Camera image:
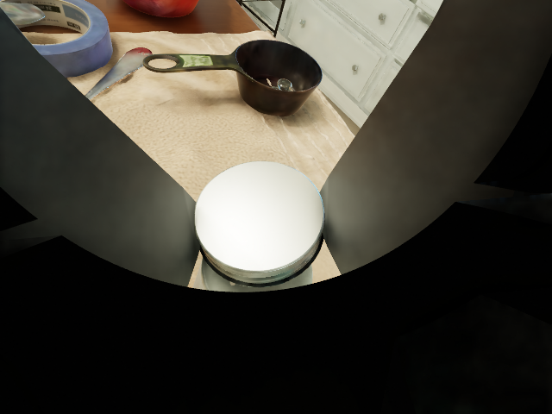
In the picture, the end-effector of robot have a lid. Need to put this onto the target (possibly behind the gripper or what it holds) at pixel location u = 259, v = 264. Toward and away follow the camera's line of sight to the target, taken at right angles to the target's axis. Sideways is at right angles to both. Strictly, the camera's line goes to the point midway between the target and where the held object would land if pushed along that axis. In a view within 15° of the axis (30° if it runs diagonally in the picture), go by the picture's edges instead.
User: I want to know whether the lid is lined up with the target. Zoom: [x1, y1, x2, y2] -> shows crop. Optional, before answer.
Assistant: [170, 120, 460, 410]
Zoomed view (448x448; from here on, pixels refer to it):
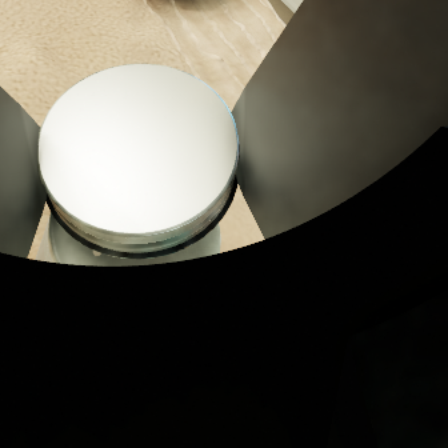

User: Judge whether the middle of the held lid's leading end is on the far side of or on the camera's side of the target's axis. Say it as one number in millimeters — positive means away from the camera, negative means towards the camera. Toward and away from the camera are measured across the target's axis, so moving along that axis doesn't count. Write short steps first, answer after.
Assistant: Leading end at (140, 163), target at (138, 224)
Gap along the axis ≈ 6.2 mm
Pushed straight on, it lands at (134, 177)
Its miss has a component of 41.0 px away from the camera
Scale that way ≈ 3.89 px/mm
Offset = 41.0 / 3.89 = 10.5 mm
Final answer: +10.5

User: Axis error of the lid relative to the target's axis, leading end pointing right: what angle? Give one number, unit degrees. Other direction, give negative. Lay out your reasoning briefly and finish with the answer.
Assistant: Leading end at (140, 163)
10 mm back along its center line: (138, 139)
If it were straight, that would be at (151, 139)
The difference has a component of 11.4 px left
At about 4.85 px/mm, that's 11.4 / 4.85 = 2.4 mm
Its tail end leans asin(2.4 / 10) = 14° that way, so its leading end points right
Final answer: +14

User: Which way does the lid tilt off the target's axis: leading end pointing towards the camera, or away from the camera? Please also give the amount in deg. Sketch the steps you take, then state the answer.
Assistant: Leading end at (140, 163)
10 mm back along its center line: (138, 139)
If it were straight, that would be at (151, 139)
The difference has a component of 5.0 px towards the camera
At about 3.92 px/mm, that's 5.0 / 3.92 = 1.3 mm
Its tail end leans asin(1.3 / 10) = 7° that way, so its leading end points away from the camera
Final answer: away, 7°

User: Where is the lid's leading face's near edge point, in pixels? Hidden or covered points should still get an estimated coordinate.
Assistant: (100, 253)

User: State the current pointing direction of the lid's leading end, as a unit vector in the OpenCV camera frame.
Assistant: [0.01, 0.54, 0.84]
